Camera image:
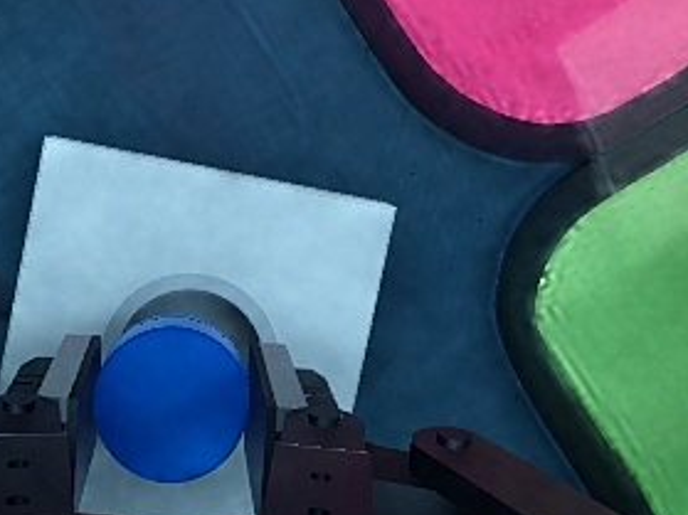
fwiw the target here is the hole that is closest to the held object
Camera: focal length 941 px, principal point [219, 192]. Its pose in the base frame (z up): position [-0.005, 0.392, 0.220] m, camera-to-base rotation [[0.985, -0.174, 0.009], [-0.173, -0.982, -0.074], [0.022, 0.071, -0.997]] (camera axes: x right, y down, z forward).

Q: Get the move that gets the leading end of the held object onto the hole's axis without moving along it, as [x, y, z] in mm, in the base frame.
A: [3.0, -0.4, 0.0]

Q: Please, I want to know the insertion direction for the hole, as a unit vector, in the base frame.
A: [0.00, 0.00, -1.00]

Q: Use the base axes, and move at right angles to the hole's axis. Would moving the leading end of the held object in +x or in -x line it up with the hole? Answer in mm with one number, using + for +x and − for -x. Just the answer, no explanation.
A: 3

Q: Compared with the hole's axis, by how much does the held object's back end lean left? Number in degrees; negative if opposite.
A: -1.0

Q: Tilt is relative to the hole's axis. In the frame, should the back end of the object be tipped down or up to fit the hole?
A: down
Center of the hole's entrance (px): [189, 362]
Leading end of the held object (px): [173, 388]
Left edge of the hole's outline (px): [115, 362]
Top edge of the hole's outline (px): [189, 289]
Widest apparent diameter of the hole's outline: 148 px
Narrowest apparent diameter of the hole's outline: 144 px
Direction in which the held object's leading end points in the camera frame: [-0.04, 0.02, 1.00]

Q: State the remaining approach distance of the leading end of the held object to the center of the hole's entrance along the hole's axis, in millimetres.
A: Unclear when looking along the axis: roughly 9 to 32 mm. A look from the side would settle it.
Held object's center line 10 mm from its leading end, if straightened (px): [171, 403]
